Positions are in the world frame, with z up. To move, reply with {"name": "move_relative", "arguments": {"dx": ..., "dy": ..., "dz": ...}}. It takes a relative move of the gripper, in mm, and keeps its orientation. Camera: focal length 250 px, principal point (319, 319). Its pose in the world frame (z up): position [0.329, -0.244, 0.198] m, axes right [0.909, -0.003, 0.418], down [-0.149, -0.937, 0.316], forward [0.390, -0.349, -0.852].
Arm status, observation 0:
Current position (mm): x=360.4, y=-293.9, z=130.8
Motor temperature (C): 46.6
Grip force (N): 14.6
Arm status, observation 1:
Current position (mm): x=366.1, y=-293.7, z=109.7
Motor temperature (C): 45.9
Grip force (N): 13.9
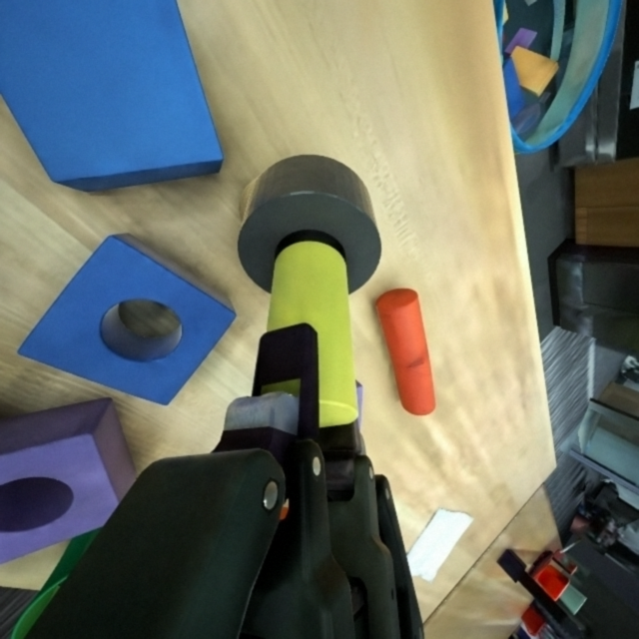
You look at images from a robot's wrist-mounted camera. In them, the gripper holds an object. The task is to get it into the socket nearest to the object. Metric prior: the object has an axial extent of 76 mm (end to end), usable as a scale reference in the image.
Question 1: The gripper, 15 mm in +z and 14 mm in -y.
{"name": "move_relative", "arguments": {"dx": 0.0, "dy": -14.0, "dz": 15.0}}

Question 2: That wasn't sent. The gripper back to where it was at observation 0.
{"name": "move_relative", "arguments": {"dx": -5.7, "dy": -0.2, "dz": 21.1}}
